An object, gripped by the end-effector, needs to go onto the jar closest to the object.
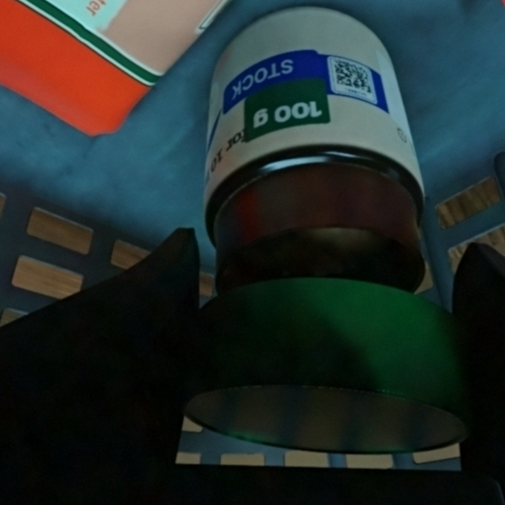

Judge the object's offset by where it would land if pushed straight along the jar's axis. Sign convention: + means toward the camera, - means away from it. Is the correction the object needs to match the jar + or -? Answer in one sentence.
The correction is -.
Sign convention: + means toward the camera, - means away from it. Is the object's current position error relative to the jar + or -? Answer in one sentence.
The error is +.
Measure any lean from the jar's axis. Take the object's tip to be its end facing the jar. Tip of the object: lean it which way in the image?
Left
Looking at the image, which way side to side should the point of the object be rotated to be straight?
Left
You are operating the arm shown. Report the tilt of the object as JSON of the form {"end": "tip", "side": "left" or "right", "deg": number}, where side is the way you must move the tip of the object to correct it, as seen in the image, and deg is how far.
{"end": "tip", "side": "left", "deg": 8}
